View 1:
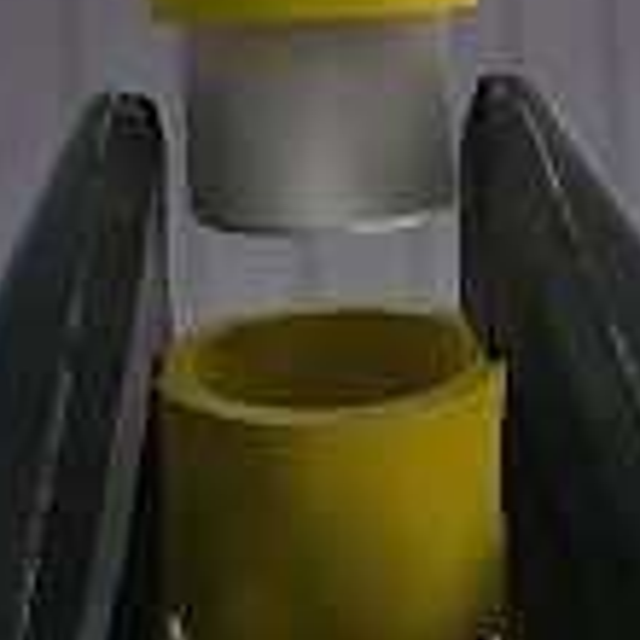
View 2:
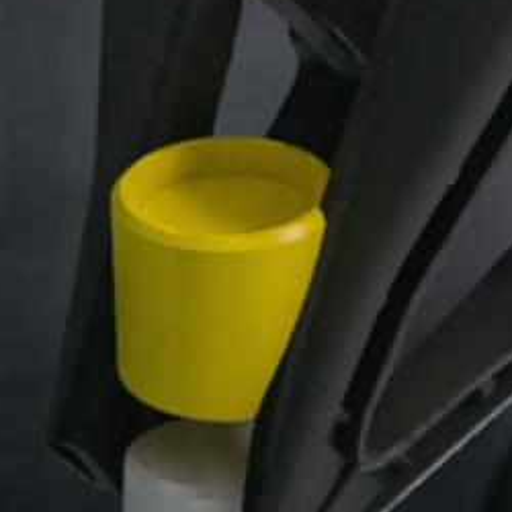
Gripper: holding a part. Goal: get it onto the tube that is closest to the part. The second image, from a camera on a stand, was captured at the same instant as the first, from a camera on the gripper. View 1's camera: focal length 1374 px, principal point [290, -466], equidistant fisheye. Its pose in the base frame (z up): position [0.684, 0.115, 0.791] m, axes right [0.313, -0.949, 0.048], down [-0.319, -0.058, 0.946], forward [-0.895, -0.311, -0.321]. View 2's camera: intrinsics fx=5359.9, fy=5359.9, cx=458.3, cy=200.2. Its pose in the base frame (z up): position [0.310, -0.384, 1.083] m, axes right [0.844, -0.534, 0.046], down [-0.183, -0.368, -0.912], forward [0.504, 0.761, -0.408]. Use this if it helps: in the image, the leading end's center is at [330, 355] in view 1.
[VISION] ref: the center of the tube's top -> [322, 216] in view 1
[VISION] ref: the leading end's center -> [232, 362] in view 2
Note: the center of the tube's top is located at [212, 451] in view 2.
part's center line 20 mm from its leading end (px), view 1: [344, 583]
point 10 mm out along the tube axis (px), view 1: [329, 342]
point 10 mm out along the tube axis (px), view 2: [214, 372]
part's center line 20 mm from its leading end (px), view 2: [227, 206]
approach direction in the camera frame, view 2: [-0.05, 0.91, 0.41]
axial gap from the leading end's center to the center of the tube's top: 0.0102 m
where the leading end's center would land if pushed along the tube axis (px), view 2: [229, 443]
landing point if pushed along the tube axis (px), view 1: [323, 223]
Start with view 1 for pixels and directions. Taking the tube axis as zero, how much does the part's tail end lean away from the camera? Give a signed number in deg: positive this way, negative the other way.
5
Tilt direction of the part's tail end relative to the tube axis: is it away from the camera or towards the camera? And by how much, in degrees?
away, 5 degrees
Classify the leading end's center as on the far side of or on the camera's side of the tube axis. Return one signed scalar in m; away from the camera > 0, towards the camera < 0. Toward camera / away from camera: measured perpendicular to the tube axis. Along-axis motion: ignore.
-0.0030
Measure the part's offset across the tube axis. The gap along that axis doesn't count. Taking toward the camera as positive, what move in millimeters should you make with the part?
-3.0 mm
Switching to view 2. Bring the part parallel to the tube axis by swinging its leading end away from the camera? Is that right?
no
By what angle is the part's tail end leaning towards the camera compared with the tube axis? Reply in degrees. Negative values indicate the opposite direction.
5
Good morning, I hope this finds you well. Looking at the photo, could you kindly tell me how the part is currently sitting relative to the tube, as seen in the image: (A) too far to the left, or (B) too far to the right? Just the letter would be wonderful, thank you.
B
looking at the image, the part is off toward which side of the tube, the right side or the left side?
the right side
